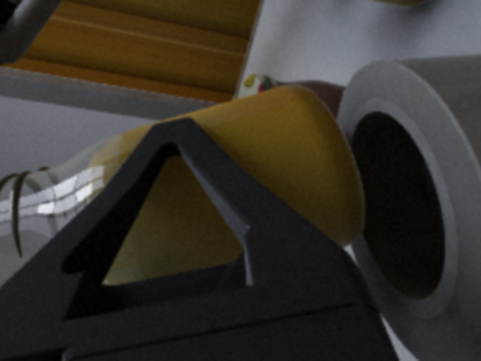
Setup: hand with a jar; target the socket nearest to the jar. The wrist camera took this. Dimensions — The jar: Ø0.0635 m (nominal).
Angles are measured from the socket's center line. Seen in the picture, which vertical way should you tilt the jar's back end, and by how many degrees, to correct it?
Up, 12°

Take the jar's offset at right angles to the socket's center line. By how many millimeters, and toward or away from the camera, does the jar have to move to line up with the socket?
3.8 mm toward the camera.

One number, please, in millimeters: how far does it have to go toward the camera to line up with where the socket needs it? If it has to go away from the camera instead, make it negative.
+3.8 mm
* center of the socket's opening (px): [385, 197]
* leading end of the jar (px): [327, 156]
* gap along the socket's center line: 18.0 mm
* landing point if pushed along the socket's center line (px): [372, 153]
